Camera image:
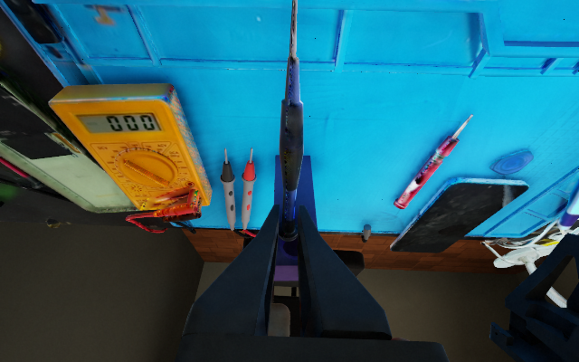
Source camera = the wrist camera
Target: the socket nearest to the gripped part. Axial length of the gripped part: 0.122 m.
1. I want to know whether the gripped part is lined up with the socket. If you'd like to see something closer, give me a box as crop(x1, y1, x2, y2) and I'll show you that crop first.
crop(220, 160, 340, 280)
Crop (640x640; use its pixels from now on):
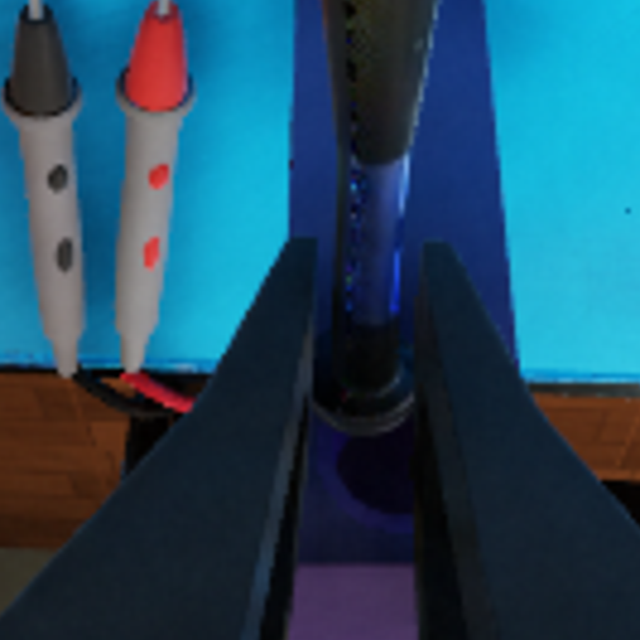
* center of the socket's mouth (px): (400, 446)
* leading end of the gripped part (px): (362, 389)
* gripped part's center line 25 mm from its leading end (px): (367, 238)
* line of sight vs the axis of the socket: 24°
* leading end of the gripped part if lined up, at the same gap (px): (404, 404)
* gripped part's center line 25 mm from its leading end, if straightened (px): (366, 276)
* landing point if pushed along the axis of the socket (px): (360, 432)
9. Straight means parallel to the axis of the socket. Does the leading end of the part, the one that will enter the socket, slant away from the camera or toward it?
toward
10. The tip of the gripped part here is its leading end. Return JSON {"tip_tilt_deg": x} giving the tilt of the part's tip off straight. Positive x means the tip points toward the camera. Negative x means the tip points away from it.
{"tip_tilt_deg": 11}
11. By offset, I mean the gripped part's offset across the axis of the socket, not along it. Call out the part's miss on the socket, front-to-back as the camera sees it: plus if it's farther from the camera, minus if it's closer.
+1.5 mm
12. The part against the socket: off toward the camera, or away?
away
